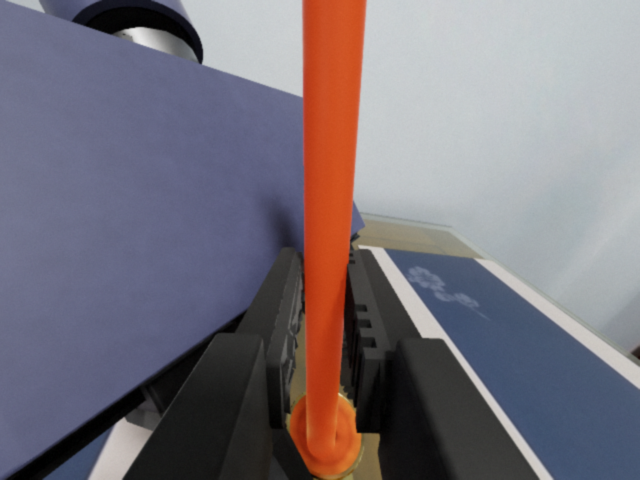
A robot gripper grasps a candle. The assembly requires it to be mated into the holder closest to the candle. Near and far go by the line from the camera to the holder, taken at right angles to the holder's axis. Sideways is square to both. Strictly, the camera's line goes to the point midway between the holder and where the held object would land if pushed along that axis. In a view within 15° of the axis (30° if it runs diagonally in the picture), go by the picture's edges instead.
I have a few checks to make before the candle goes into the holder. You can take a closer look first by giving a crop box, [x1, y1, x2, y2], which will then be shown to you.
[210, 310, 380, 480]
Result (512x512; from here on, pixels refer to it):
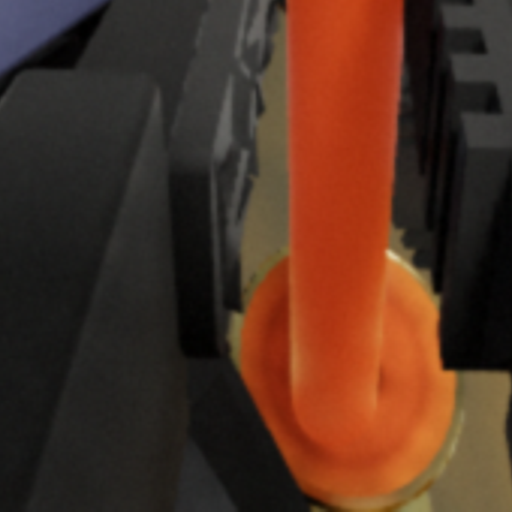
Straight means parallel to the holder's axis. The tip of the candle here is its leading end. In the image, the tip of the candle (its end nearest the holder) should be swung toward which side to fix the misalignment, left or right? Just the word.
left
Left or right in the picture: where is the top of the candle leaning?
Left
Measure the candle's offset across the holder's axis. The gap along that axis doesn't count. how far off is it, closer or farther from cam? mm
closer, 7 mm
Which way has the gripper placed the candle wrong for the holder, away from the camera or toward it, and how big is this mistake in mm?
Toward the camera, 7 mm.
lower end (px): (334, 397)
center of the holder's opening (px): (349, 351)
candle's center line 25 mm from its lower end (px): (337, 289)
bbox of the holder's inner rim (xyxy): [245, 244, 451, 489]
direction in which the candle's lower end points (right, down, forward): [-0.01, 0.90, 0.44]
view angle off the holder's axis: 28.2 degrees
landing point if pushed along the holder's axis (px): (332, 401)
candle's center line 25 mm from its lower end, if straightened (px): (378, 296)
